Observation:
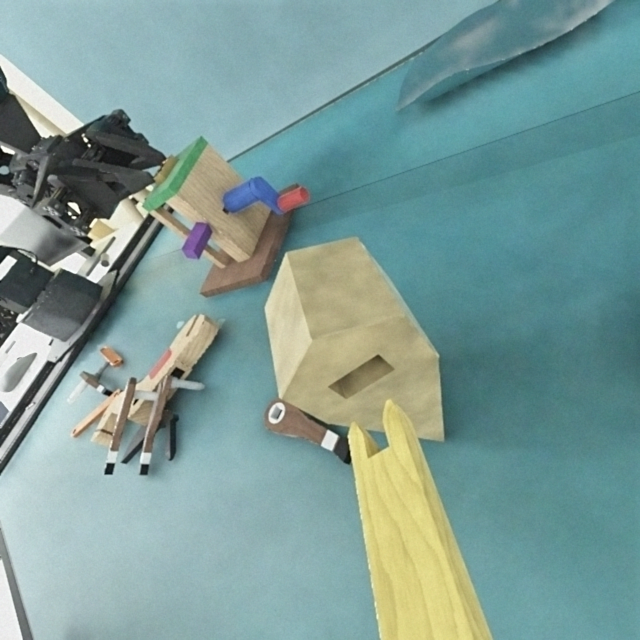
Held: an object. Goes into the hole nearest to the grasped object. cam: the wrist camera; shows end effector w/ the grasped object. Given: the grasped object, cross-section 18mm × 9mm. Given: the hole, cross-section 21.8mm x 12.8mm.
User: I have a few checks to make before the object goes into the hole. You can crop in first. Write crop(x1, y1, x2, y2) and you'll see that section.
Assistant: crop(190, 260, 570, 640)
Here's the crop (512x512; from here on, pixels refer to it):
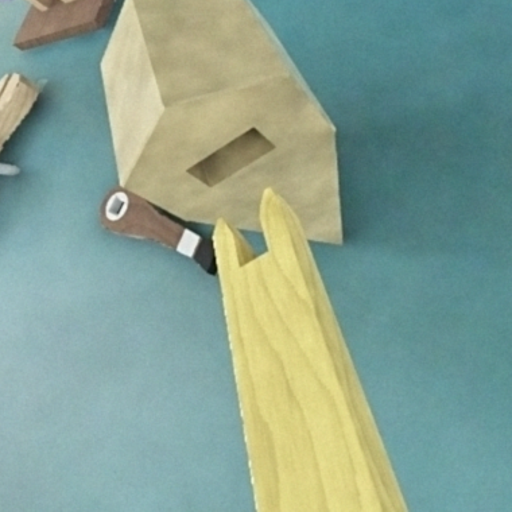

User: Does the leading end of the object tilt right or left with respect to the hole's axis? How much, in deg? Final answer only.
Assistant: Right, 5°

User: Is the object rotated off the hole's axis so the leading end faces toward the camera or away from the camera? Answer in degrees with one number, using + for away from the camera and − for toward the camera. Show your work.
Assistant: If it were straight, the object would be seen about 62° from end-on
It's seen about 48° from end-on
Its rear end leans 62 - 48 = 14° toward the camera, so its leading end points away from the camera
Answer: 14
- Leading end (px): [250, 210]
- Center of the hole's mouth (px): [231, 158]
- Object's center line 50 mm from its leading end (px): [318, 468]
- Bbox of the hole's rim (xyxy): [184, 126, 276, 187]
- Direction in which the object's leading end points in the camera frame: [-0.06, -0.51, 0.86]
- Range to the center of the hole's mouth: 12.4 cm
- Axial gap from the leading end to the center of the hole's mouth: 15.7 mm
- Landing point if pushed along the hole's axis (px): [230, 159]
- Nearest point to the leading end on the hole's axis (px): [251, 210]
